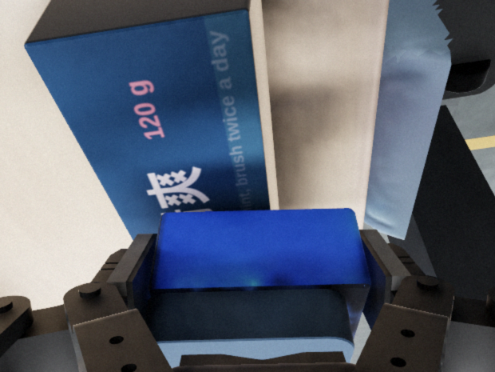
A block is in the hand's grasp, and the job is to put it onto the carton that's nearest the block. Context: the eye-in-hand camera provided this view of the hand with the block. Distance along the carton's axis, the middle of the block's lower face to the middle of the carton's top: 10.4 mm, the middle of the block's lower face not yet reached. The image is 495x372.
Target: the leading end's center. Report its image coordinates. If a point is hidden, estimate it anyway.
(256, 265)

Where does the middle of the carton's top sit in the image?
(200, 226)

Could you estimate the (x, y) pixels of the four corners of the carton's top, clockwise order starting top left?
(17, 40), (250, 8), (283, 311), (178, 324)

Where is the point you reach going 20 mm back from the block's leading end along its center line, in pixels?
(257, 313)

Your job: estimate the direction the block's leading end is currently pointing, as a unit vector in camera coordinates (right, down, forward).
[-0.02, -0.71, 0.70]

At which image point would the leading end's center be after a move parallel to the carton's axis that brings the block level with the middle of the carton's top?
(253, 241)

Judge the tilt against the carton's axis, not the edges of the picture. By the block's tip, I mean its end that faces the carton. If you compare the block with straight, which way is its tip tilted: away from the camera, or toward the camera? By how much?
Away from the camera, 5.5 degrees

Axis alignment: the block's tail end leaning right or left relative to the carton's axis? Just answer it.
left

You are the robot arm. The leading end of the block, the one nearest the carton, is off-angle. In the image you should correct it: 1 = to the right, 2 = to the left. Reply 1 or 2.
2

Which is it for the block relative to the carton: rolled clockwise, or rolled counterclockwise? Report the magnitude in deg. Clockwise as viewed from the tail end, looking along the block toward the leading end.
4.9 deg clockwise

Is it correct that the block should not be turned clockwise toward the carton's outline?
Yes

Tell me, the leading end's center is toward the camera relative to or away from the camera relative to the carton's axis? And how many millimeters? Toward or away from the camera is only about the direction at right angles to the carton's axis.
12.6 mm away

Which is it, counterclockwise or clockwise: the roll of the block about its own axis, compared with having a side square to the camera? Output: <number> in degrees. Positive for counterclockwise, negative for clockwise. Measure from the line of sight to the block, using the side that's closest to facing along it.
-0.2
